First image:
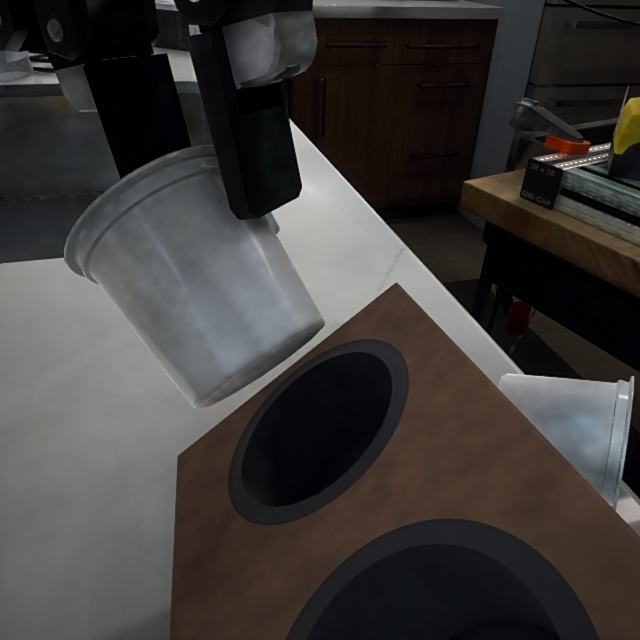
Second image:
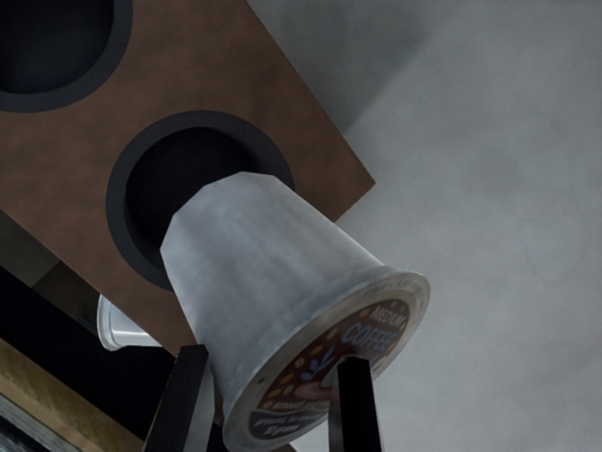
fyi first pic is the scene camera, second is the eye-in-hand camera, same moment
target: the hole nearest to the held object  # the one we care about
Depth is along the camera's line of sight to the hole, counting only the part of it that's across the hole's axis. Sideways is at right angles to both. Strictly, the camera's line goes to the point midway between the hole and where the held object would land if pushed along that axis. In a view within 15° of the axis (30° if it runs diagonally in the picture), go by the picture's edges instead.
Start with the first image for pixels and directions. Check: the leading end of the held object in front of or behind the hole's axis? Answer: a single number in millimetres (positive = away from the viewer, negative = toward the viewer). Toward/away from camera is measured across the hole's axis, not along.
4.2

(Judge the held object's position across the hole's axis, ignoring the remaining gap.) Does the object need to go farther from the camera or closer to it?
Closer to the camera, by 4.2 mm.

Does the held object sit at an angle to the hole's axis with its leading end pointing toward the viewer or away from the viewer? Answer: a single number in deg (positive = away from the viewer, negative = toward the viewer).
-31

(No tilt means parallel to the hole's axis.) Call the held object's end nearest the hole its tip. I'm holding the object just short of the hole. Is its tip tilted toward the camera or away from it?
Toward the camera.

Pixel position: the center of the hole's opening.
(313, 422)

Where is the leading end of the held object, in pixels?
(263, 366)

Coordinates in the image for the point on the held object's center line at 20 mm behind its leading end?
(217, 298)

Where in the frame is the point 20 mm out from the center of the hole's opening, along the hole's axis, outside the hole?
(260, 370)

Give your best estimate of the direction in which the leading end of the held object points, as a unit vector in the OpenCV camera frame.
[0.57, 0.81, -0.12]

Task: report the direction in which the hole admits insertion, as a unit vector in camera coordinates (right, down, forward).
[0.60, 0.68, 0.43]

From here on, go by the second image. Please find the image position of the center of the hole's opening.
(207, 206)

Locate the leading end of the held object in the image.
(229, 231)

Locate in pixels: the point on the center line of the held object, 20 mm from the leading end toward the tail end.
(270, 283)

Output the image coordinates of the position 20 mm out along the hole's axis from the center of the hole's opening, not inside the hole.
(219, 220)

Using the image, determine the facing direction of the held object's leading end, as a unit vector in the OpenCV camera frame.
[-0.57, -0.60, 0.57]

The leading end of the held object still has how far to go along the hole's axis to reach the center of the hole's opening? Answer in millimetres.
18.2 mm

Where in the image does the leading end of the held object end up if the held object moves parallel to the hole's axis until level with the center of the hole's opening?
(217, 217)

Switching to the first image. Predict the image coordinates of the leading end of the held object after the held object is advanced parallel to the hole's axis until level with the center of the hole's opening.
(309, 412)
